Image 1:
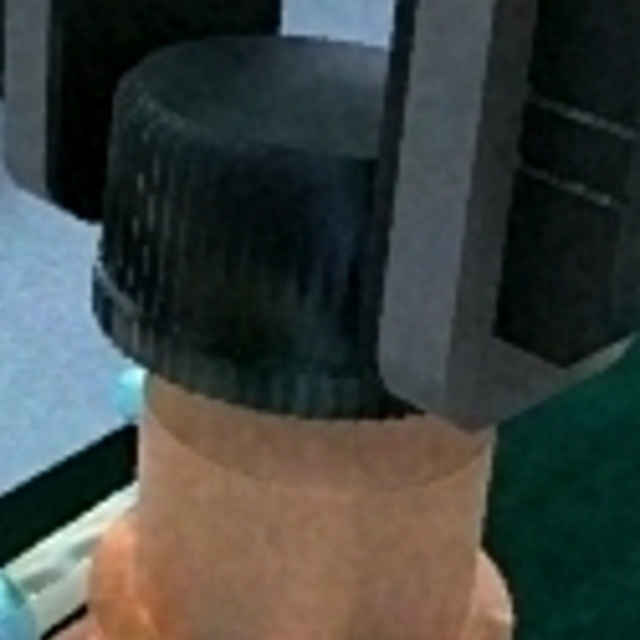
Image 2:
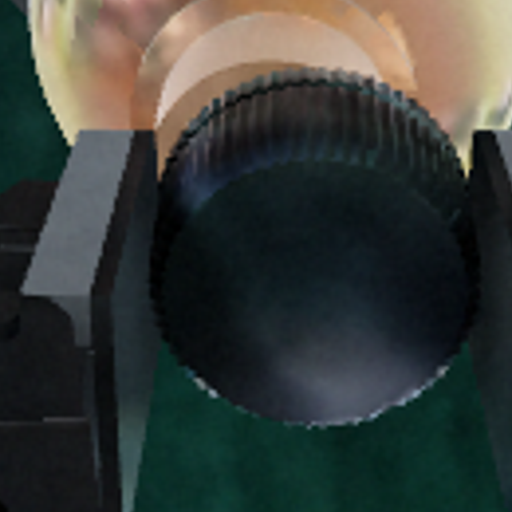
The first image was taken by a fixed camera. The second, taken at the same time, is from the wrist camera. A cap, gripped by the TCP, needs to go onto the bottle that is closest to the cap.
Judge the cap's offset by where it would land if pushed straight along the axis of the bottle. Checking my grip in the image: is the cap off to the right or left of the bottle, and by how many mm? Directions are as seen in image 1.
Left, 2 mm
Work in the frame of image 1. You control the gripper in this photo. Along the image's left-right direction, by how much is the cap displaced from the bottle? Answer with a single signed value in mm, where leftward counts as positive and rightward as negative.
+2 mm
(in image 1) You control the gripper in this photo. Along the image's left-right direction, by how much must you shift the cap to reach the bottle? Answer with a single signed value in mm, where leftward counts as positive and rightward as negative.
-2 mm
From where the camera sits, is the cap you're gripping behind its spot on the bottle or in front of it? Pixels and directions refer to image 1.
Behind
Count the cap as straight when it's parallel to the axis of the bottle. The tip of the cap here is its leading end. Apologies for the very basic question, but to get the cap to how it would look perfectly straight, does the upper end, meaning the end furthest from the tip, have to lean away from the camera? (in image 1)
No
